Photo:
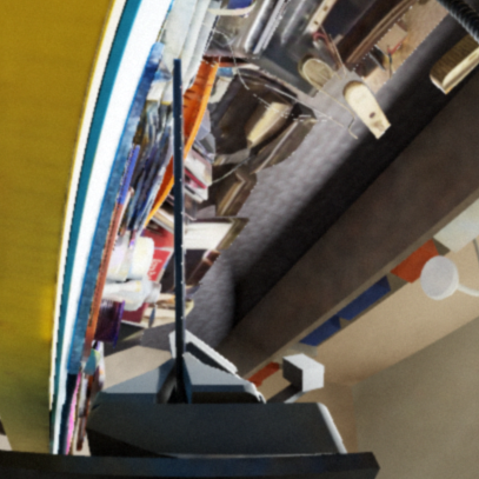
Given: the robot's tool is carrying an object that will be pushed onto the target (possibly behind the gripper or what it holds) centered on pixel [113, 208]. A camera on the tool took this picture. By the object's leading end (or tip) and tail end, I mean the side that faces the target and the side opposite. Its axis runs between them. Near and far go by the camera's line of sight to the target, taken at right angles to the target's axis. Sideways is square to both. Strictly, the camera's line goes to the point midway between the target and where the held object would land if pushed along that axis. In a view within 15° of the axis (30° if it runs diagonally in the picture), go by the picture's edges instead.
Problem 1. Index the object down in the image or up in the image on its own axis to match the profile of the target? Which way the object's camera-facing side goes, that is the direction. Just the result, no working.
up
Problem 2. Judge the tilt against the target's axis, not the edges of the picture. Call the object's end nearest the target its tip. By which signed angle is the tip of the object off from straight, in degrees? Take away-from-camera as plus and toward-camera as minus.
+13.0°
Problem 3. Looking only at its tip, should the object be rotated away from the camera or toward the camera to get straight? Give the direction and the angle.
Toward the camera, 13.0°
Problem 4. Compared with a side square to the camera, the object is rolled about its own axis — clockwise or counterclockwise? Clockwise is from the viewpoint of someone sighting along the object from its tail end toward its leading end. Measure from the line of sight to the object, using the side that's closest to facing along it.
clockwise
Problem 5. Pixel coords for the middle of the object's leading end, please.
(175, 235)
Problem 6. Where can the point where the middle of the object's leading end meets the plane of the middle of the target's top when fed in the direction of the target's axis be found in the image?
(111, 219)
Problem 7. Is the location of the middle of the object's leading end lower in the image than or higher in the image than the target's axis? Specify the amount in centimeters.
lower, 0.57 cm
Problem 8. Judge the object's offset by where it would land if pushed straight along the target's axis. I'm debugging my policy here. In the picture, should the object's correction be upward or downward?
Upward
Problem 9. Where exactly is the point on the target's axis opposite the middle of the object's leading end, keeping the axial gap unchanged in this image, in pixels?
(175, 224)
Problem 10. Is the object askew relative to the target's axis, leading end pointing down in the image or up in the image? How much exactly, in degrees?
down, 16.1°
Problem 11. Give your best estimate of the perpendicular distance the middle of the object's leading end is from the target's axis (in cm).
1.13 cm
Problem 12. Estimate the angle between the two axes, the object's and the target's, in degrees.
20.6°
